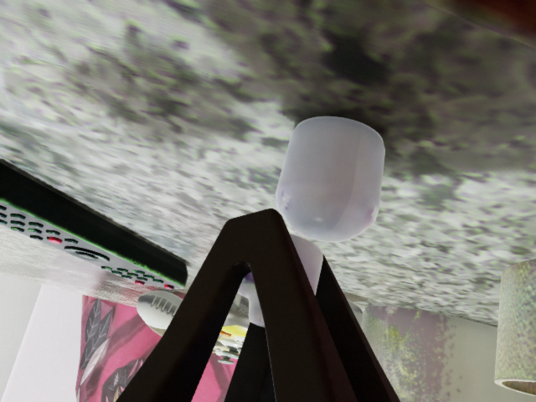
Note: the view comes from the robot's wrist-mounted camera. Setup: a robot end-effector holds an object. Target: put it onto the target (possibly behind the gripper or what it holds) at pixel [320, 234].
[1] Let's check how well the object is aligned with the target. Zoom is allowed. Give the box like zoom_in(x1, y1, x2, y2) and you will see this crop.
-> zoom_in(190, 160, 400, 370)
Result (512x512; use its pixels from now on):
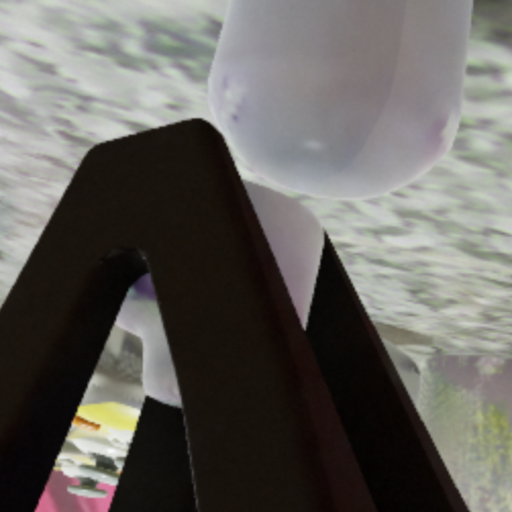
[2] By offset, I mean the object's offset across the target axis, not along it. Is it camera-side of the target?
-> Yes.
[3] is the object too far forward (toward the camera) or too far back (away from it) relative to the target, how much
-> too far forward, 9 mm
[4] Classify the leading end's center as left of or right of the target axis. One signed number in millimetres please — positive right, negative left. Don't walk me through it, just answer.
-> -10
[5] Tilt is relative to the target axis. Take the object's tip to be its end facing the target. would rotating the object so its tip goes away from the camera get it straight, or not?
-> no
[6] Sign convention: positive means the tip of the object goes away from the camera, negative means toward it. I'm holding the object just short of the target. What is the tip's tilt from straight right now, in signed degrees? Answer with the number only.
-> 4.8
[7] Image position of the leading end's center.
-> (220, 209)
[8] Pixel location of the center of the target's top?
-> (318, 181)
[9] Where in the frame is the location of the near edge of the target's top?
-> (324, 159)
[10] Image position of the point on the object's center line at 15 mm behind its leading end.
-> (192, 344)
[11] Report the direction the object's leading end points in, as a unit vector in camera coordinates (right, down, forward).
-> [0.20, -0.89, 0.41]
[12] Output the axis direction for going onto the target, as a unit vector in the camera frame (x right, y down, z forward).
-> [0.21, -0.92, 0.33]
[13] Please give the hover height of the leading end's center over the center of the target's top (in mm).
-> 8
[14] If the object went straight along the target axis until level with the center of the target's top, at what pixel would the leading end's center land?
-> (234, 140)
